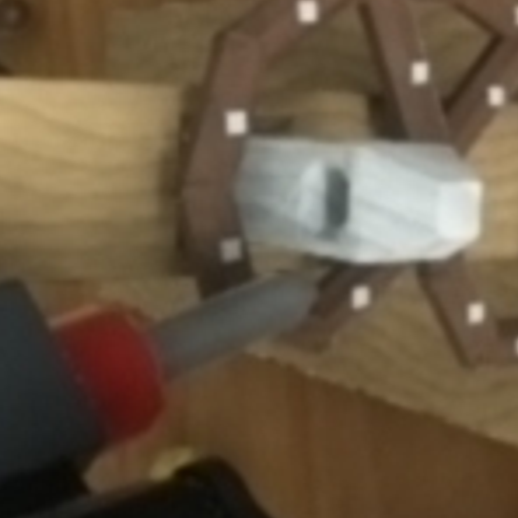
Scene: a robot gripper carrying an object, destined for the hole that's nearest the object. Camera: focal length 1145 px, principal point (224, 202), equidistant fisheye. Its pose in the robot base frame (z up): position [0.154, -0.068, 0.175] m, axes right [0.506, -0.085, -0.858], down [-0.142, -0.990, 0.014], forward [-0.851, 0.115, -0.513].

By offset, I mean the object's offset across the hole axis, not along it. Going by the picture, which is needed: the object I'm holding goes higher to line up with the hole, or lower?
higher
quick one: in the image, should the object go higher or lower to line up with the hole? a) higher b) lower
a
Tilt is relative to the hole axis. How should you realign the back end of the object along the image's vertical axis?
Tilt it up
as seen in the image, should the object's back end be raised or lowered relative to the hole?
it should be raised.
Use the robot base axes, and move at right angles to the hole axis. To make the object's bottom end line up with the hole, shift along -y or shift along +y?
+y
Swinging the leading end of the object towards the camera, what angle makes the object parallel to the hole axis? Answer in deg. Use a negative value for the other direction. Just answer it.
9
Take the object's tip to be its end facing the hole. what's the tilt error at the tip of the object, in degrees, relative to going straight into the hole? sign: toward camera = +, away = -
-9°
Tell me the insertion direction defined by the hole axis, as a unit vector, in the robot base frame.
[0.00, 0.00, -1.00]
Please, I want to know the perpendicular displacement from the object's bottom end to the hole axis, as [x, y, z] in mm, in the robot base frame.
[1.6, 10.0, 0.0]
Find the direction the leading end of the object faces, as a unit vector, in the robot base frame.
[-0.13, 0.26, -0.96]
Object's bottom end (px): (310, 288)
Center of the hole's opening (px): (323, 198)
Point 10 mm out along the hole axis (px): (249, 199)
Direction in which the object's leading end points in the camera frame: [0.74, -0.25, 0.63]
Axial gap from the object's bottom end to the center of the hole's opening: 2 mm
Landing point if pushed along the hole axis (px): (323, 287)
